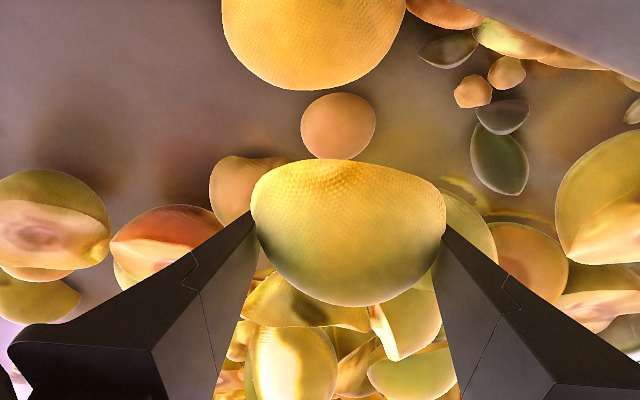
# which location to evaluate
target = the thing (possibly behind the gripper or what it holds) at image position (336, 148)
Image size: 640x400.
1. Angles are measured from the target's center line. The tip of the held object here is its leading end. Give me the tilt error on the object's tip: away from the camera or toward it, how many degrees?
Toward the camera, 4°

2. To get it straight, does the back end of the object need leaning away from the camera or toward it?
Toward the camera

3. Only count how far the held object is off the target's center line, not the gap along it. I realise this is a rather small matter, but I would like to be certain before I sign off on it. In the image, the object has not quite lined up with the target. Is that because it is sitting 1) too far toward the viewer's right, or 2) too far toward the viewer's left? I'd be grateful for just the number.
1

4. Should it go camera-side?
No.

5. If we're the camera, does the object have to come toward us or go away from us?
away from us
